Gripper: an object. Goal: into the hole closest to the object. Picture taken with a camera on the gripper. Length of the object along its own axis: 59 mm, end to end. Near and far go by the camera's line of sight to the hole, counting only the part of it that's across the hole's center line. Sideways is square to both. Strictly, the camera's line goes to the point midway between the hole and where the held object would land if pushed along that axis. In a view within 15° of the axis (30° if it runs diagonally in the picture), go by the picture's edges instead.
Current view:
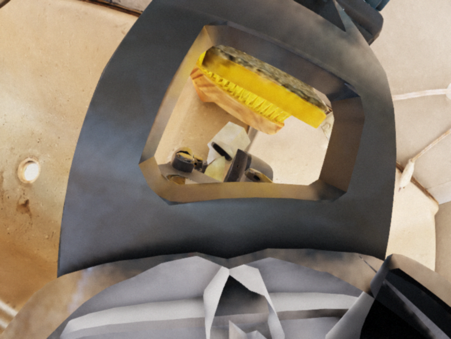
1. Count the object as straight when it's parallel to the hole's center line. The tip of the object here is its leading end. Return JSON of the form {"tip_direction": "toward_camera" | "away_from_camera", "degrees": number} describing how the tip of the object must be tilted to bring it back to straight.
{"tip_direction": "away_from_camera", "degrees": 10}

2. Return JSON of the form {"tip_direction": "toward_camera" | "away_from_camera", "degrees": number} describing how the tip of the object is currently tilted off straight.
{"tip_direction": "toward_camera", "degrees": 10}

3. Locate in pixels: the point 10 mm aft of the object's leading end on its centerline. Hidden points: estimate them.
(218,165)

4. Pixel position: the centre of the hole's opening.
(221,151)

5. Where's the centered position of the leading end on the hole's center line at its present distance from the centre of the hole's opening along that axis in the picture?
(221,152)

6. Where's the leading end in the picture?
(223,156)

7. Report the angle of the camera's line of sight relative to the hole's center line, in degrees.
58

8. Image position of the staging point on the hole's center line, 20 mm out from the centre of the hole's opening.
(206,168)
